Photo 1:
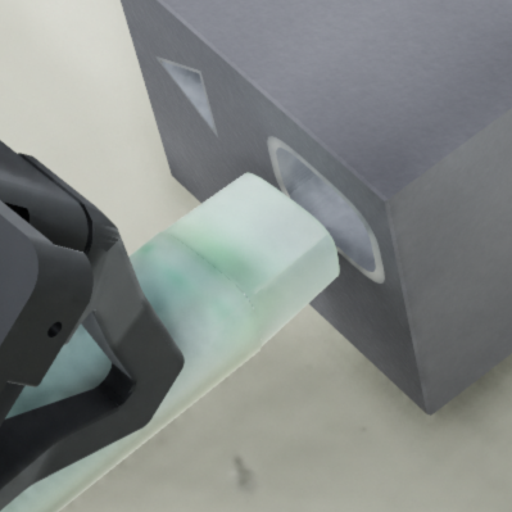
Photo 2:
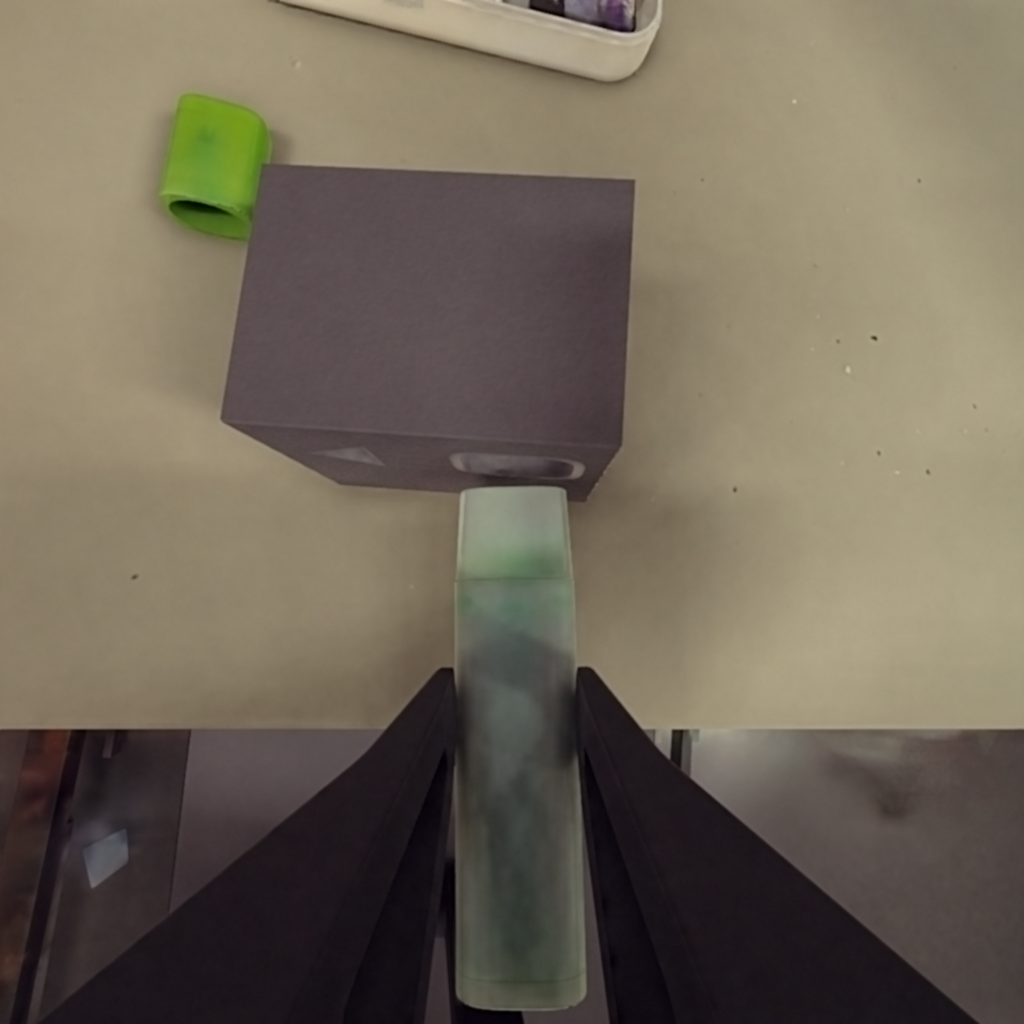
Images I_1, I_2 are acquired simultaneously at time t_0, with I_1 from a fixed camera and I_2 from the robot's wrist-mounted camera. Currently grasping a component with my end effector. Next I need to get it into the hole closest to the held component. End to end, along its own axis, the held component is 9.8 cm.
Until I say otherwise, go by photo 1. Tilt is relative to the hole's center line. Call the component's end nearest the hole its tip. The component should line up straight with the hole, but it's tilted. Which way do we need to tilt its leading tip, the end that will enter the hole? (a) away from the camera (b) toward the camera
b

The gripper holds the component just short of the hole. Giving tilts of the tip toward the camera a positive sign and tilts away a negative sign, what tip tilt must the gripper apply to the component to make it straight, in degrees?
+6°

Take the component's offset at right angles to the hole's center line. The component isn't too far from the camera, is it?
No, it isn't.

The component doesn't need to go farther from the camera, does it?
Yes, it does.

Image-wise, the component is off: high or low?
High

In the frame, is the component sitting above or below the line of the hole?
Above

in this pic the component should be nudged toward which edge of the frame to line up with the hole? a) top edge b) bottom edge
b

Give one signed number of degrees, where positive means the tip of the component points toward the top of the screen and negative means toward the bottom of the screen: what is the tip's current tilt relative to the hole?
2

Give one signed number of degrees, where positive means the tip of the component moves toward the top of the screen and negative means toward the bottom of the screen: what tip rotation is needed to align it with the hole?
-2

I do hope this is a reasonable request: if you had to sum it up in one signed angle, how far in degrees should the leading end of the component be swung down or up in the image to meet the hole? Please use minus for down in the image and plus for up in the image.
-2°
